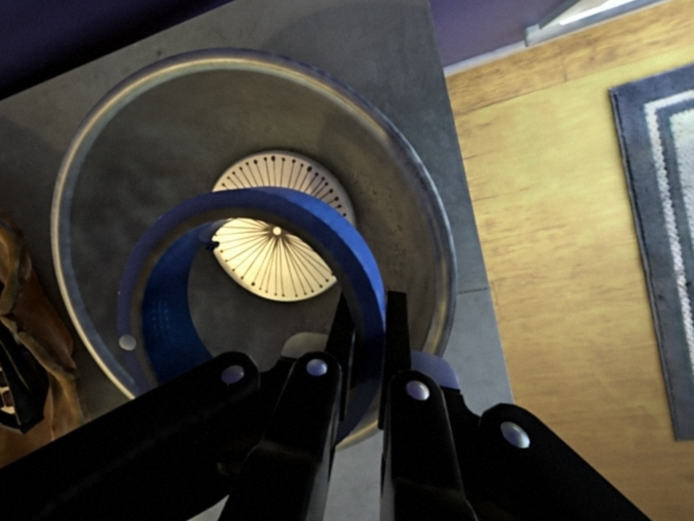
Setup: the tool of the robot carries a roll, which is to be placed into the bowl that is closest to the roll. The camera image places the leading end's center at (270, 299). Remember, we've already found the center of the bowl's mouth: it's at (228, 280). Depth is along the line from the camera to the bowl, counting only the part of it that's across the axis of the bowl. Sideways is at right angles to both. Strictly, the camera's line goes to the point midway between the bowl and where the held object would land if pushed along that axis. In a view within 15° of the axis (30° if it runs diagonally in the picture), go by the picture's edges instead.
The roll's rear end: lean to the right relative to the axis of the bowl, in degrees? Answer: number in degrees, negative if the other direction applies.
-4

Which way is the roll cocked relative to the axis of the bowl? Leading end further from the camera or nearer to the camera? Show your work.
If it were straight, the roll would be seen about 38° from end-on
It's seen about 32° from end-on
Its rear end leans 38 - 32 = 6° nearer to the camera, so its leading end points further from the camera
=> Further

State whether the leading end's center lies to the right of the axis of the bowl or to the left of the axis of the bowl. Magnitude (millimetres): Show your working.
Leading end at (270, 299), bowl at (228, 280)
Gap along the axis ≈ 9.1 mm
Pushed straight in, it lands at (278, 288)
Its miss has a component of 41.8 px to the right
Scale that way ≈ 2.22 px/mm
Offset = 41.8 / 2.22 = 18.8 mm
=> 18.8 mm right
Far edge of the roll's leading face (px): (200, 370)
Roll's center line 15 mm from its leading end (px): (253, 317)
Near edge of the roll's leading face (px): (348, 220)
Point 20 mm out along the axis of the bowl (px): (201, 304)
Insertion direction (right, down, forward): [0.17, -0.17, 0.97]
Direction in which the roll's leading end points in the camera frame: [0.17, -0.05, 0.98]
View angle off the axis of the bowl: 40°
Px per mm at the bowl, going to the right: 2.2
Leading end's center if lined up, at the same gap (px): (217, 290)
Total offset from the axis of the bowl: 23.9 mm
